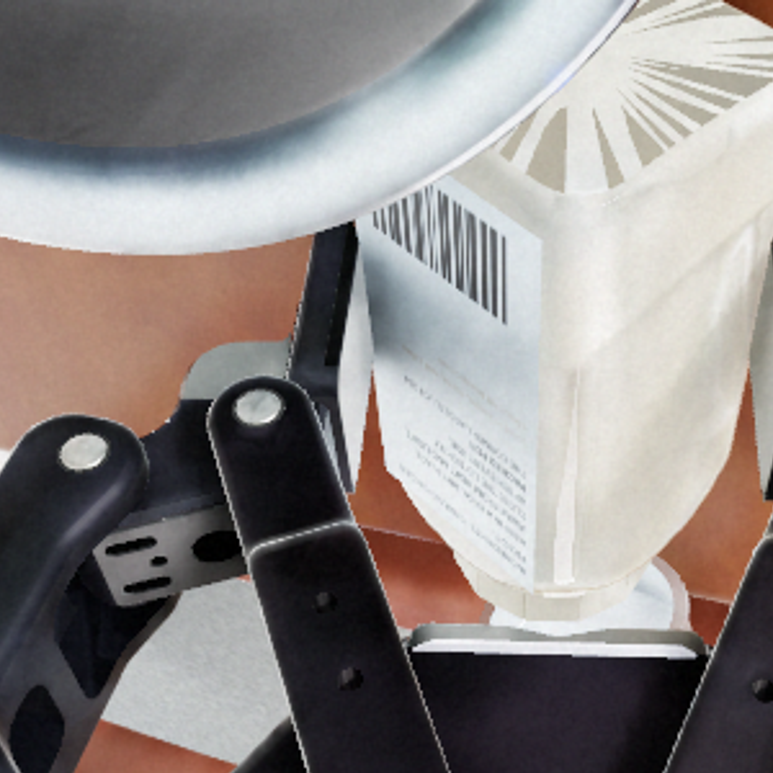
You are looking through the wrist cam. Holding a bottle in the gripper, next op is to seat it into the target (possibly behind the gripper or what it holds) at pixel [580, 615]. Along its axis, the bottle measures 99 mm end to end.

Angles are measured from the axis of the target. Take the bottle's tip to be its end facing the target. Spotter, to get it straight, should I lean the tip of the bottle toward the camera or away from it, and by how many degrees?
Toward the camera, 15.2°

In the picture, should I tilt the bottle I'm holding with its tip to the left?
No

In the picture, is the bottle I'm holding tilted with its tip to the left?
Yes

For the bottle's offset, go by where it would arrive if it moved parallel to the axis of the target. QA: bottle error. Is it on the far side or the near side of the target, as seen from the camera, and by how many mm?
Near side, 4 mm
